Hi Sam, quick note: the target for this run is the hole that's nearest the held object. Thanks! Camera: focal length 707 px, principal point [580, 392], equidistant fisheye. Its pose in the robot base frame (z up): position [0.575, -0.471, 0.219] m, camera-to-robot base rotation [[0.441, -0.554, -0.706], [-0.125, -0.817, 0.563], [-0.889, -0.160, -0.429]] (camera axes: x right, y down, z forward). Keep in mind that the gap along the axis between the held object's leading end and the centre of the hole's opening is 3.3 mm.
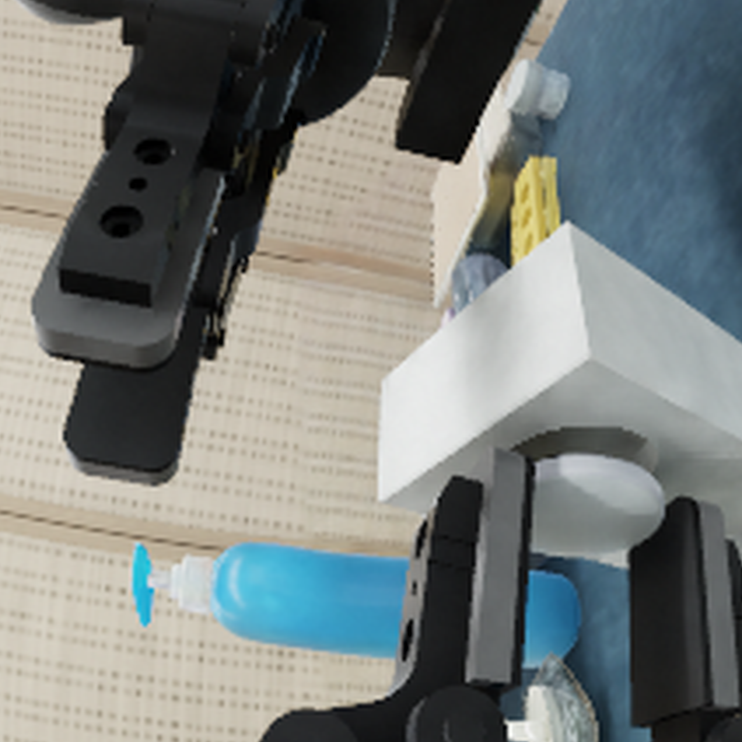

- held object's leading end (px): [578, 482]
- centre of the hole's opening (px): [575, 470]
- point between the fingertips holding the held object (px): [586, 532]
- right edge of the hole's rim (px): [658, 458]
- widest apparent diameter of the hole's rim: 167 px
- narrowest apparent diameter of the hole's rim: 79 px
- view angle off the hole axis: 62.0°
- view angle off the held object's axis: 57.8°
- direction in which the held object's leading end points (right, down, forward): [-0.03, -0.77, 0.64]
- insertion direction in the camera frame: [-0.12, -0.82, 0.56]
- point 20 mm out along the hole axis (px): [590, 572]
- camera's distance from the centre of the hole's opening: 13.0 cm
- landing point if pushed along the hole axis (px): [576, 466]
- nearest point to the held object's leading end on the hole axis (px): [578, 486]
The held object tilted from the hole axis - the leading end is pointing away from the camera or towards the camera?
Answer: away
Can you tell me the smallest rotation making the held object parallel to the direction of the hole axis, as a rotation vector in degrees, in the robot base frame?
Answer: [7, 0, -2]
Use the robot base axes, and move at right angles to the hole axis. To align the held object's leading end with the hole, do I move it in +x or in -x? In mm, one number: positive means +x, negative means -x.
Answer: -1.5
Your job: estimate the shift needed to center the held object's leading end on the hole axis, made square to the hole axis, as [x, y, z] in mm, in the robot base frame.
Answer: [-1.5, 0.0, -0.7]
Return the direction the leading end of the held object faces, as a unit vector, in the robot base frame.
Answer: [-0.03, 0.99, -0.13]
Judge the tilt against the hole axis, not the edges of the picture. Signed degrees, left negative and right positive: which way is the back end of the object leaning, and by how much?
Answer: -5.3°
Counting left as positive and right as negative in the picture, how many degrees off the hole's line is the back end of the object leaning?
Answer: 5.3°
